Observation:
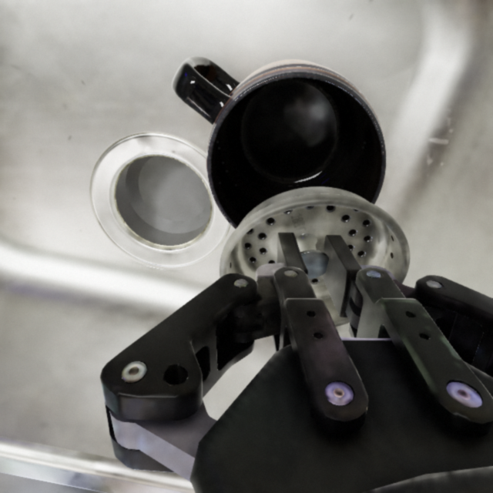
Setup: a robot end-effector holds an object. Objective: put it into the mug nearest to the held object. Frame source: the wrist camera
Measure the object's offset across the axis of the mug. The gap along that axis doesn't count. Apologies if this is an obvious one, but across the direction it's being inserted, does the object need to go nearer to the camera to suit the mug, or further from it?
nearer
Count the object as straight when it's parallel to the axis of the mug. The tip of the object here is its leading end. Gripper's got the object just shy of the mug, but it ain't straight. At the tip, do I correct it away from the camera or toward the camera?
Away
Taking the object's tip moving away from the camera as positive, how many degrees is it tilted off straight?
-15.2°
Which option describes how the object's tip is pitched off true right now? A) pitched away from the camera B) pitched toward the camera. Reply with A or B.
B
